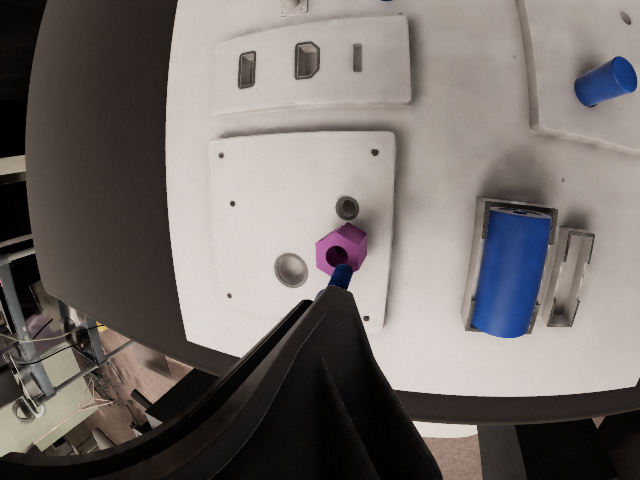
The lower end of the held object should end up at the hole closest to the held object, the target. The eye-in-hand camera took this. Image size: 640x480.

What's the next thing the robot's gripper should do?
Swing the held object's rear end 16° toward the top of the picture, pivoting on its leading end. Shift the held object 4 mm left and 5 mm toward the top of the picture. Then slide it straight in.
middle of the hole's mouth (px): [336, 256]
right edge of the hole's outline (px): [348, 257]
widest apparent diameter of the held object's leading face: 19 px
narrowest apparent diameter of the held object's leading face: 15 px
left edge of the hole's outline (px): [325, 255]
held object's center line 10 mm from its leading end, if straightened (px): [338, 278]
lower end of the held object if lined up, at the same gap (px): [335, 258]
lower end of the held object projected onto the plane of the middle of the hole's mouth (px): [345, 268]
